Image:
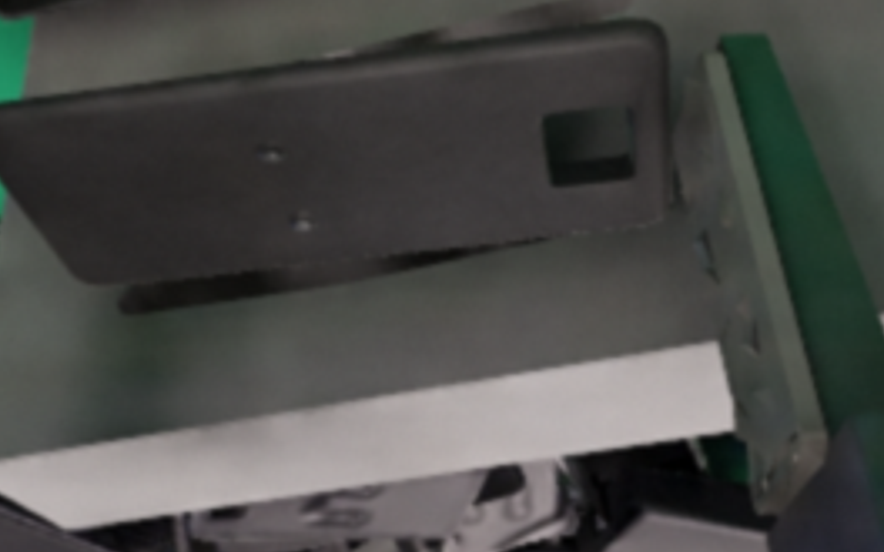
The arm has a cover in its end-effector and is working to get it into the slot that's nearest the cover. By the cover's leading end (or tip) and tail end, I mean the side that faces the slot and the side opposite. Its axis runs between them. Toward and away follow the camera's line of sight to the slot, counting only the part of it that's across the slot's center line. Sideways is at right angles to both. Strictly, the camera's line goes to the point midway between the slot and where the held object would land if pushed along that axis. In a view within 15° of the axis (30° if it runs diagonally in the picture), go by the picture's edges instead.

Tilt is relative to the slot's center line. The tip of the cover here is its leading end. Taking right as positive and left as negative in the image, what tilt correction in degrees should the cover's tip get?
7.9°

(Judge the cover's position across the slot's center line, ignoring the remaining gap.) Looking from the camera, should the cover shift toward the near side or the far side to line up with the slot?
Far side

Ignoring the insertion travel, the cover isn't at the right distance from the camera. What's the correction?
Move it farther from the camera.

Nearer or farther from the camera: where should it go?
farther
